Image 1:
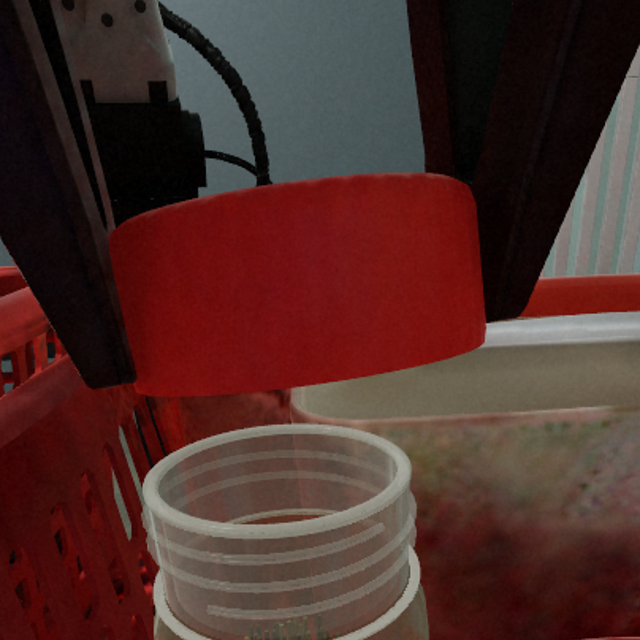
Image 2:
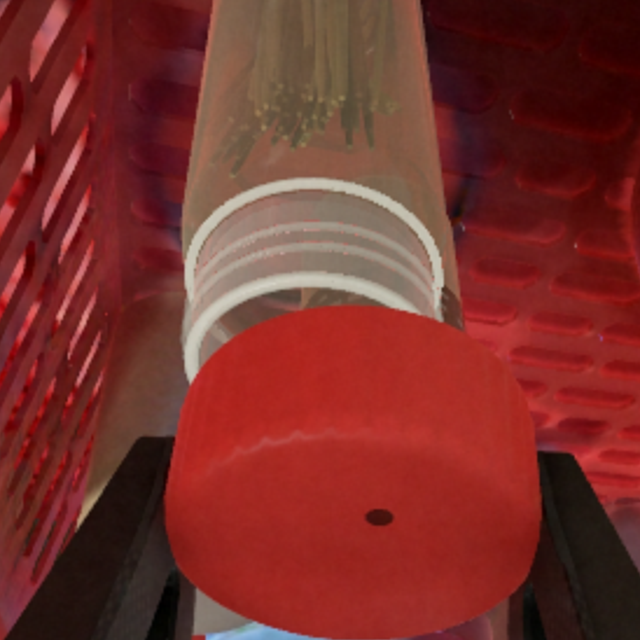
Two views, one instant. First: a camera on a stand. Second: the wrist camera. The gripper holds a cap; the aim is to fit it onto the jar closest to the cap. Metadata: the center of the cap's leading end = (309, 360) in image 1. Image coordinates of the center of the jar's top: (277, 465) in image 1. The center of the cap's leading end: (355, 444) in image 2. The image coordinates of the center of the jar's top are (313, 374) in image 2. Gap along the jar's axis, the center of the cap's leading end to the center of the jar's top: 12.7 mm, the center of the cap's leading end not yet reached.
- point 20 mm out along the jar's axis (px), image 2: (312, 503)
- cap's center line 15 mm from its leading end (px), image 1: (291, 229)
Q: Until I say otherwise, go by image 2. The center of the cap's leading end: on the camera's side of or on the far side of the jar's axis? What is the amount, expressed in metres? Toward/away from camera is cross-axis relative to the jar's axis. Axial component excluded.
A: camera's side, 0.0019 m
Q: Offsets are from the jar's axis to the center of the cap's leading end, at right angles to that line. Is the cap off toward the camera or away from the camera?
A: toward the camera
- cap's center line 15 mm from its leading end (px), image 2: (351, 544)
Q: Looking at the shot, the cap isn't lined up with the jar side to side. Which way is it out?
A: Right
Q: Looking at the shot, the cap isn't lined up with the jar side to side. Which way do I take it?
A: Left
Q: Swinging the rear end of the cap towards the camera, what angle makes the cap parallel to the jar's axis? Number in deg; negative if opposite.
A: -8
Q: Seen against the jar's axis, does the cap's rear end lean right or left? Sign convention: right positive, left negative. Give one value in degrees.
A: -3
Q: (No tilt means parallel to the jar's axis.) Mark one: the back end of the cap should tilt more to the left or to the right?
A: right
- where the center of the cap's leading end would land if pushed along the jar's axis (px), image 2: (353, 364)
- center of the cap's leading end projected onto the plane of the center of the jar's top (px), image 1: (315, 455)
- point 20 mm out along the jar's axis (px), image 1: (262, 304)
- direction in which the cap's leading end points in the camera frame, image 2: [0.04, -0.78, 0.63]
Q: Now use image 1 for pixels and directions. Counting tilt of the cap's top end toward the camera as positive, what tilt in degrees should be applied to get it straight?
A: 7°
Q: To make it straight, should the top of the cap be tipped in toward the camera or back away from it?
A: It should be tipped 7 degrees in toward the camera.
